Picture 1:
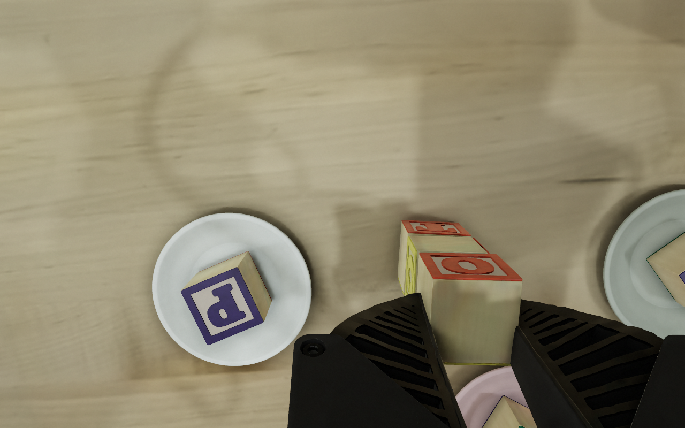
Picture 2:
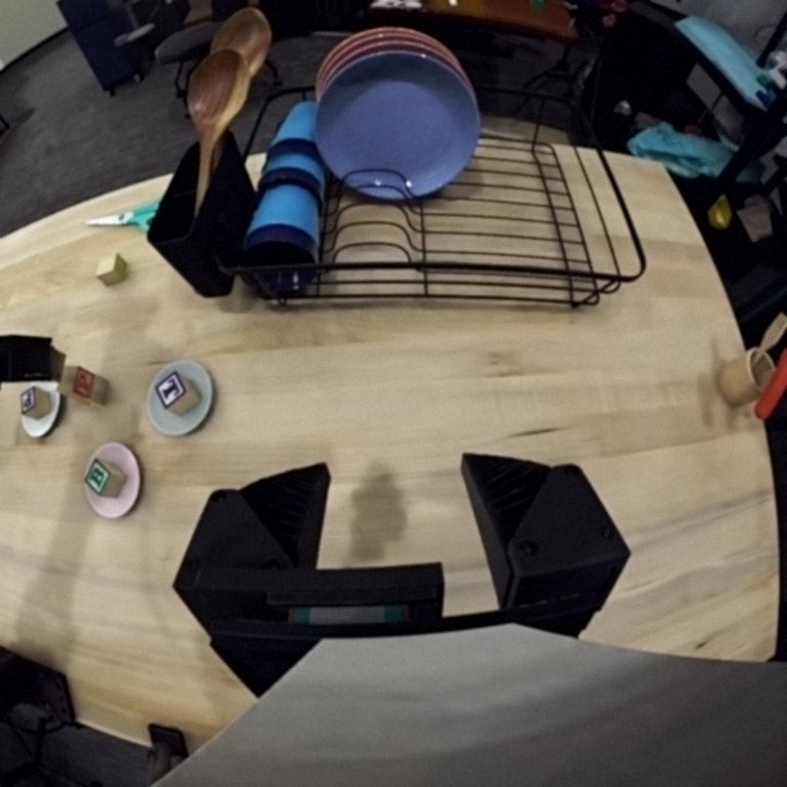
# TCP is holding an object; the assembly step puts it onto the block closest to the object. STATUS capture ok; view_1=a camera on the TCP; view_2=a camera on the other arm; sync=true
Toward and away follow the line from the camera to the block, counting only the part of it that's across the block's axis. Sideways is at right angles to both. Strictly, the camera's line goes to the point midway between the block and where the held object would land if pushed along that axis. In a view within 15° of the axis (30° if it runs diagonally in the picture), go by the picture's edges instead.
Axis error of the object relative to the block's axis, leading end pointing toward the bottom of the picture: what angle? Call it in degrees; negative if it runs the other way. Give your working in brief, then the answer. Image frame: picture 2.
Leading end at (55, 368)
10 mm back along its center line: (48, 365)
If it were straight, that would be at (48, 365)
The difference has a component of 0.2 px toward the bottom of the picture
At about 0.98 px/mm, that's 0.2 / 0.98 = 0.2 mm
Its back end leans asin(0.2 / 10) = 1° that way, so its leading end points toward the top of the picture
Answer: -1
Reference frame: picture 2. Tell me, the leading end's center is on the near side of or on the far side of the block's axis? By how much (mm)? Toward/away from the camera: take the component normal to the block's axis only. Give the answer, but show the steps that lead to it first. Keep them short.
Picture 2: leading end at (55, 368), block at (67, 378)
Picture 1: leading end at (455, 291), block at (450, 285)
Let g be the gap along the axis, d the offset away from picture 2's camera, and s the offset downward in picture 2
s ≈ -3.0 mm
In picture 2 it looks 16.6 mm out along the axis: 0.76 g + 0.65 d = 16.6
In picture 1 it looks 2.6 mm out along the axis: 0.35 g - 0.71 d + 0.61 s = 2.6
Solving: g = 19.1 mm, d = 3.2 mm
Answer: far side, 3.2 mm
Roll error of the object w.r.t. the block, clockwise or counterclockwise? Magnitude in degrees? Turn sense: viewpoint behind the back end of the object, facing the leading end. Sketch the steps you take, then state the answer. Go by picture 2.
Across its leading end, its midline runs from (51, 383) to (58, 355)
Matched to the block, that would run from (52, 383) to (58, 355)
So it's rolled about 0°
Answer: 0 degrees
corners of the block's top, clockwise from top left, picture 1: (416, 251), (489, 253), (484, 319), (412, 318)
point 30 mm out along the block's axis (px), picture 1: (466, 311)
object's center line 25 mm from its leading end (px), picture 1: (471, 317)
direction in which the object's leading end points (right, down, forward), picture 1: [-0.02, -0.21, 0.98]
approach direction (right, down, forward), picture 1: [0.00, -0.18, 0.98]
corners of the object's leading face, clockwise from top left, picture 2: (50, 355), (67, 354), (60, 383), (43, 382)
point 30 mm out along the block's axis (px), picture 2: (48, 368)
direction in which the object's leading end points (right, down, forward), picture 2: [-0.01, 0.26, 0.97]
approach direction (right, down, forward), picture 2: [0.01, 0.28, 0.96]
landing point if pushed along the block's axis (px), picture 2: (66, 374)
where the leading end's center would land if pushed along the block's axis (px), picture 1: (445, 276)
